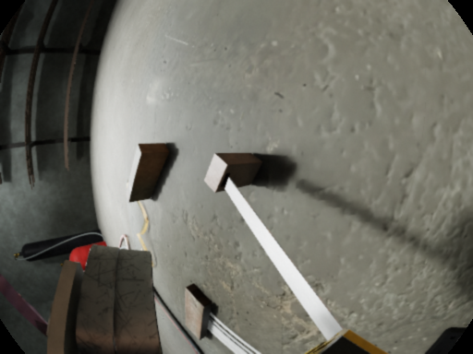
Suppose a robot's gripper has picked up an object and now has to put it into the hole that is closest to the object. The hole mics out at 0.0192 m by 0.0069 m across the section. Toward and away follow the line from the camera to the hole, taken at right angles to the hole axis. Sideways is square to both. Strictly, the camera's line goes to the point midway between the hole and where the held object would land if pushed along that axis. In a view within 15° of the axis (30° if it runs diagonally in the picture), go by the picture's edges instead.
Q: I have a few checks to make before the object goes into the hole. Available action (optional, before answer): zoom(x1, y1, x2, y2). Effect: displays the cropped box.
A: zoom(180, 130, 280, 230)
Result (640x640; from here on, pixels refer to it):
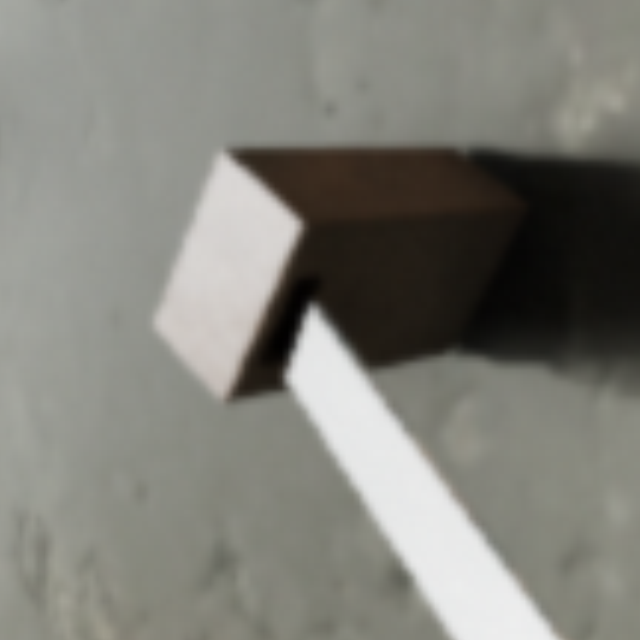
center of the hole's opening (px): [290, 321]
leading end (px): [303, 342]
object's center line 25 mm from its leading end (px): [360, 425]
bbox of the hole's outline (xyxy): [256, 274, 324, 367]
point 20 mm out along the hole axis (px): [364, 394]
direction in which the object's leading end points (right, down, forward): [-0.38, -0.47, 0.80]
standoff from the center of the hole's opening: 8.5 mm
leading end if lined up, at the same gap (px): [321, 351]
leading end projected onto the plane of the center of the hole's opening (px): [271, 311]
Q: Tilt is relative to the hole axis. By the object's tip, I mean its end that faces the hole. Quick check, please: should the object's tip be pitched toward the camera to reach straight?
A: Yes
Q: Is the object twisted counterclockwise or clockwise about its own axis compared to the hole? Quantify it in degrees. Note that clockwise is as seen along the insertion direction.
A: Can't tell exactly from this view: somewhere between 20 degrees clockwise and 12 degrees counterclockwise. I'd look again from closer, or from another side.
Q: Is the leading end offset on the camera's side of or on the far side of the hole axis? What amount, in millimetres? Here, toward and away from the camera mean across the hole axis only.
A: 6.6 mm to the camera's side
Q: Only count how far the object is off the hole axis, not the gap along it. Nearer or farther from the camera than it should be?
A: nearer
